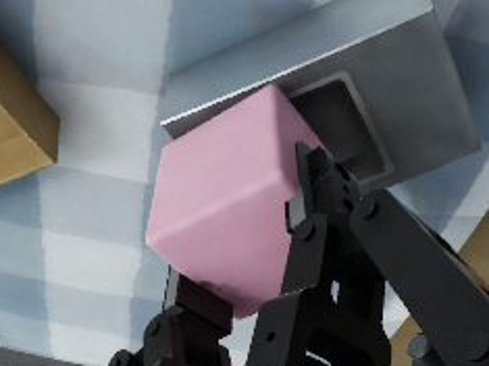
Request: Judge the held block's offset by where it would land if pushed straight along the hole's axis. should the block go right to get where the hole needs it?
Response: yes

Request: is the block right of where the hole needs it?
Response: no

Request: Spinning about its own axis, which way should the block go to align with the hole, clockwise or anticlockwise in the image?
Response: It should go clockwise.

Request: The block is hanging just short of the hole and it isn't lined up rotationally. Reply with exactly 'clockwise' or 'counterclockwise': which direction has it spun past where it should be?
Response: counterclockwise

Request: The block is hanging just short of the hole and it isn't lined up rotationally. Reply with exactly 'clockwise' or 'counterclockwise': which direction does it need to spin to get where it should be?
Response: clockwise

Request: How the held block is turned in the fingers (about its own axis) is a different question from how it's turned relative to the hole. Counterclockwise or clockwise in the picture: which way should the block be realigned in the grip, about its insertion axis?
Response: counterclockwise

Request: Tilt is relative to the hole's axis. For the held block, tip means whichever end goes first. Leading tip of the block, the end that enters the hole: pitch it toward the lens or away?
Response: Toward the lens

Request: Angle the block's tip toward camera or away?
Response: toward

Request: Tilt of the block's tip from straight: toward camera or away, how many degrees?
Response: Away, 6°
